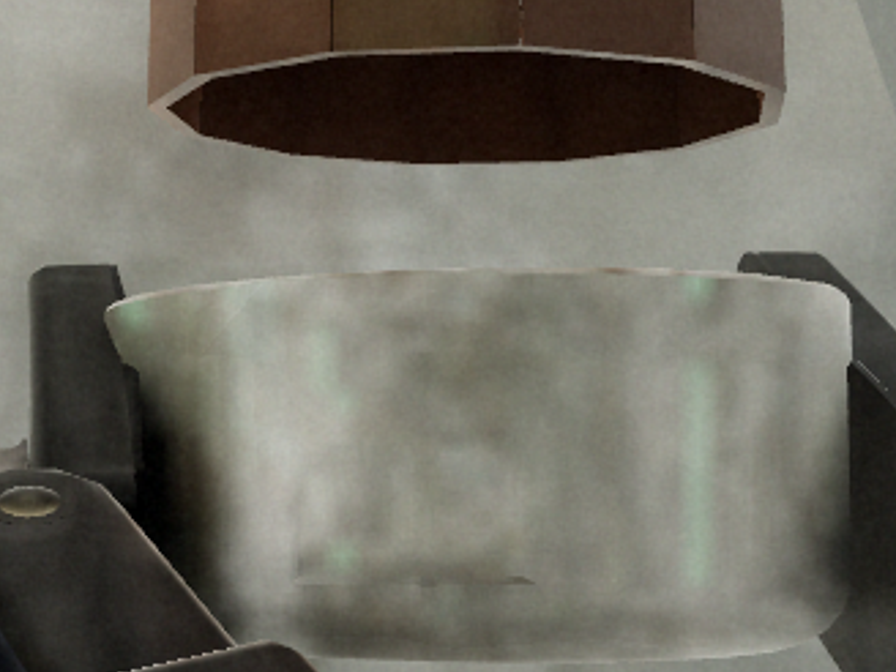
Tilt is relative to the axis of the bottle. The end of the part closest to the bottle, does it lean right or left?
It leans left.
